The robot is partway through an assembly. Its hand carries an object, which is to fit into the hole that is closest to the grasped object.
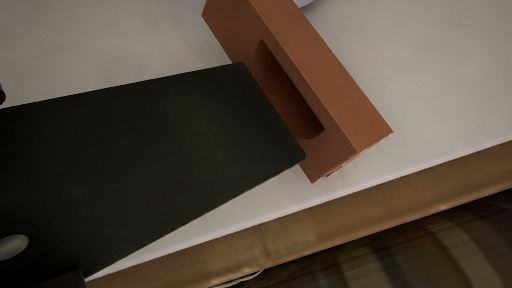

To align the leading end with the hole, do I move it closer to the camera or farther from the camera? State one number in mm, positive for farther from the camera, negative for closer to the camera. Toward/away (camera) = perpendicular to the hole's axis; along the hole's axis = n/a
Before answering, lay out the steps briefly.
Leading end at (265, 118), hole at (280, 95)
Gap along the axis ≈ 11.9 mm
Pushed straight in, it lands at (289, 109)
Its miss has a component of 4.4 px closer to the camera
Scale that way ≈ 2.0 px/mm
Offset = 4.4 / 2.0 = 2.2 mm
=> 2.2
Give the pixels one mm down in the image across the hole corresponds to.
2.8
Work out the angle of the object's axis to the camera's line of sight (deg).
51 degrees
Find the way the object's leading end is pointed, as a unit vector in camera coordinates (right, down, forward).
[0.75, -0.32, 0.59]
